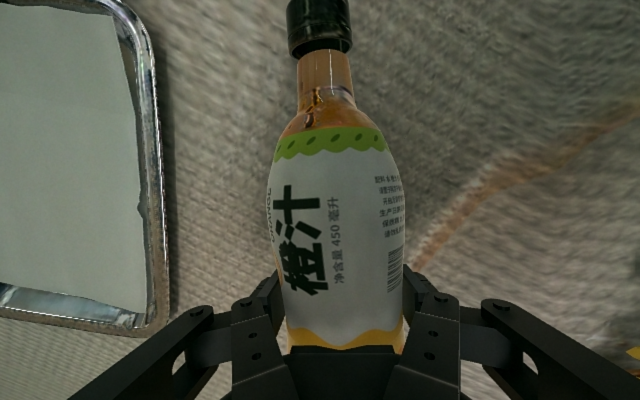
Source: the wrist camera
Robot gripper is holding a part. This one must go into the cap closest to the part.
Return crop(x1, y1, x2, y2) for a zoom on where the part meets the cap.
crop(180, 10, 460, 290)
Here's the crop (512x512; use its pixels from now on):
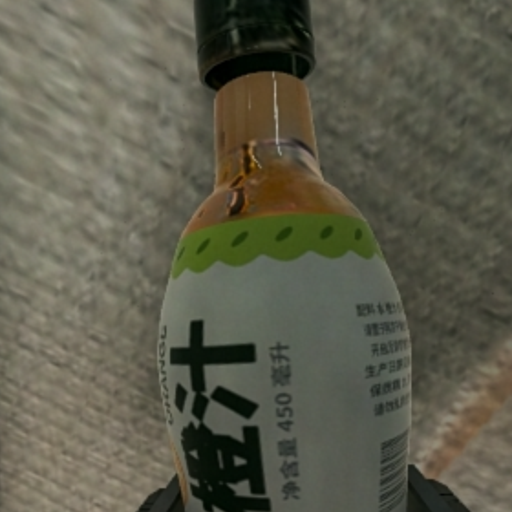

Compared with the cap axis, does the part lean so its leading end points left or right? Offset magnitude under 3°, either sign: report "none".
none

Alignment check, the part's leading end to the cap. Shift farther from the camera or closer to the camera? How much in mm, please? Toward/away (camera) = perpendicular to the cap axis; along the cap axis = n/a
Closer, 1.8 mm

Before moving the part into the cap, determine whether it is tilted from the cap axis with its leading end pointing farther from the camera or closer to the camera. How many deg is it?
Farther, 12°

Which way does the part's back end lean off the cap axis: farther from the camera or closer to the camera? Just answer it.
Closer
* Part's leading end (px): [261, 100]
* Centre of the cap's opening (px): [257, 75]
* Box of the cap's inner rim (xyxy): [205, 51, 310, 94]
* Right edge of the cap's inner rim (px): [310, 68]
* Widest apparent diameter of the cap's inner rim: 107 px
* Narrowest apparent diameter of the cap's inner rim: 40 px
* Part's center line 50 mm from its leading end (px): [276, 281]
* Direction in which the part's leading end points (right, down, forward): [-0.09, -0.99, -0.06]
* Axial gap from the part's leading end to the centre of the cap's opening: 5.6 mm
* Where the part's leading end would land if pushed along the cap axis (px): [259, 77]
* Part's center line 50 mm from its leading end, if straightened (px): [277, 281]
